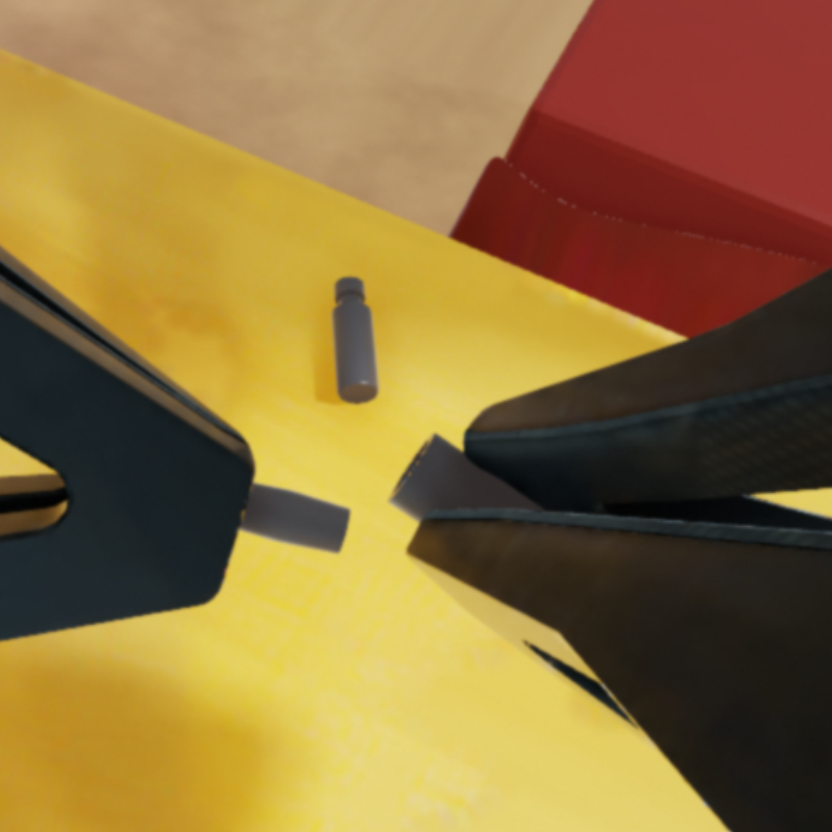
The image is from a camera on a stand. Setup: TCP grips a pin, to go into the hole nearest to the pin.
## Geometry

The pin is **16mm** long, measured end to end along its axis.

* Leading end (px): (344, 531)
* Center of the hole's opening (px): (410, 467)
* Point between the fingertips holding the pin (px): (235, 508)
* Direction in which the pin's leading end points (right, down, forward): [0.95, 0.26, 0.17]
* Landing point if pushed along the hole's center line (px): (361, 542)
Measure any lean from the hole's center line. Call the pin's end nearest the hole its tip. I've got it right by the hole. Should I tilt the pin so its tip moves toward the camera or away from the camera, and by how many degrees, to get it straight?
Tip toward the camera, 4.5°
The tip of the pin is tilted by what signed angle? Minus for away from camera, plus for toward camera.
-4.5°
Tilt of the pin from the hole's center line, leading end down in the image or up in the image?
Up
